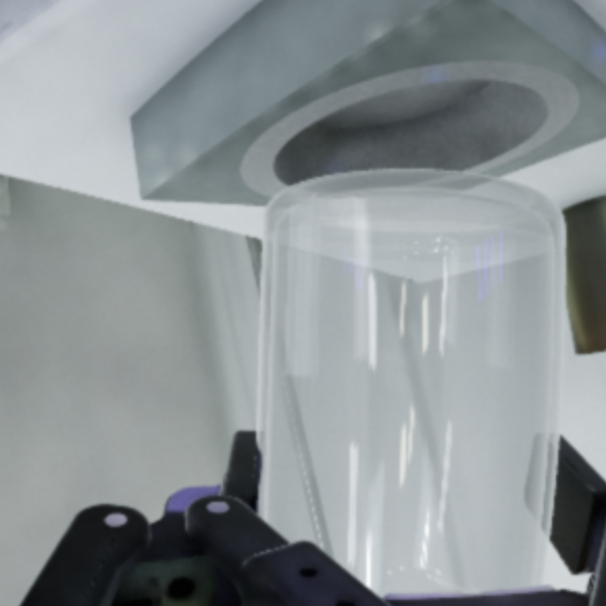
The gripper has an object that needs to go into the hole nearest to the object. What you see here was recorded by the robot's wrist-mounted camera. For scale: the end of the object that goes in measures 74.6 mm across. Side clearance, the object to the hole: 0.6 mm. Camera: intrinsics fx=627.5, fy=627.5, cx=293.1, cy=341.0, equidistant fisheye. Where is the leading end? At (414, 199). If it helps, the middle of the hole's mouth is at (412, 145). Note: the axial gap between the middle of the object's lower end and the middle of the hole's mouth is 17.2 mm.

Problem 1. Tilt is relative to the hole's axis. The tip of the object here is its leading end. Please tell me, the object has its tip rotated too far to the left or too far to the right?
Too far to the right.

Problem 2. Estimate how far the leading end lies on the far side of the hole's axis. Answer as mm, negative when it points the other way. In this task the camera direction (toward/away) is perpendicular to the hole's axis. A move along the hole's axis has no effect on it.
-9.4

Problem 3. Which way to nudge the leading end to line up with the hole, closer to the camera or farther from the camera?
Farther

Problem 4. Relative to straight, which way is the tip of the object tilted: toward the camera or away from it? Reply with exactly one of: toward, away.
toward

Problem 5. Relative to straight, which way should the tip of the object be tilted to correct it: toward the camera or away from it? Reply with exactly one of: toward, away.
away

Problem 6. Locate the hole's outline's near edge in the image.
(399, 89)

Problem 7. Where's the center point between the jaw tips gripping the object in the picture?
(396, 452)

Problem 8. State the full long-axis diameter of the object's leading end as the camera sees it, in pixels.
278

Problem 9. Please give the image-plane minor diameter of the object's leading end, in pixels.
58

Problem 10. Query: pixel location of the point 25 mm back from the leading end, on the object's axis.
(412, 300)

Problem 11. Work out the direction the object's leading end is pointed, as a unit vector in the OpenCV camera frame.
[0.03, -1.00, -0.03]

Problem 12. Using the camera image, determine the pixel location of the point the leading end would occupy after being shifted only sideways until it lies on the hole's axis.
(428, 205)

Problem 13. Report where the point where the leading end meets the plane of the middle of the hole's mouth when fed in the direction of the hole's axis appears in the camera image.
(398, 136)

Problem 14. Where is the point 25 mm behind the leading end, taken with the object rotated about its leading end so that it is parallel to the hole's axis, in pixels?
(436, 297)
